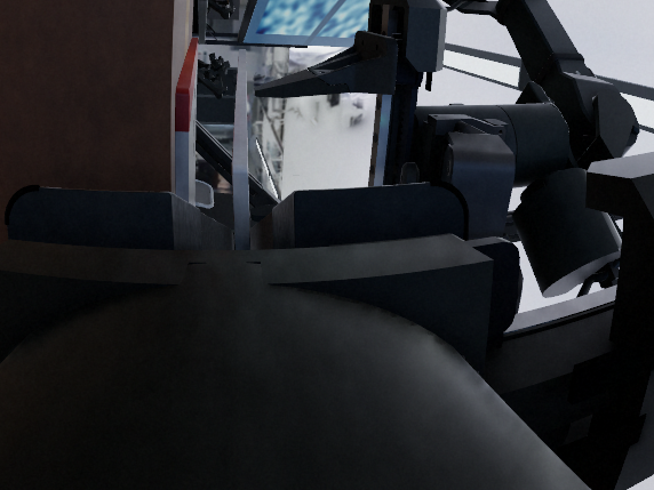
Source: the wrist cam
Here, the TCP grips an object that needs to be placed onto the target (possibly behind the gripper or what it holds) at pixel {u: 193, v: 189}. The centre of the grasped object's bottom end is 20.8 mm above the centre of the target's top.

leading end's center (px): (240, 222)
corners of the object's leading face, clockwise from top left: (238, 48), (243, 242), (250, 456), (231, 167)
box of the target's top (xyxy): [190, 36, 198, 417]
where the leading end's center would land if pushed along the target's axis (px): (193, 221)

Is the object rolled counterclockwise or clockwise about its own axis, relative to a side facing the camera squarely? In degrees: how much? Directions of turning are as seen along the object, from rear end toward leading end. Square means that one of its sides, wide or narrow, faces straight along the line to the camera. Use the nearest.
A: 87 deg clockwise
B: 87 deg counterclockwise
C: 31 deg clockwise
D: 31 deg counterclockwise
D

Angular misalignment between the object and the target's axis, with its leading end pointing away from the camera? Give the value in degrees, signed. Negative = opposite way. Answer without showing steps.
+6

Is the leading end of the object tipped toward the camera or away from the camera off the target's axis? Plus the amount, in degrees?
6 deg away

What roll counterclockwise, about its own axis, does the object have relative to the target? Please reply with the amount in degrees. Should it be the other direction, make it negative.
+4

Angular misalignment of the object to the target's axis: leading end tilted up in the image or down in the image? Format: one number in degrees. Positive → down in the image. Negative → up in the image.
+1
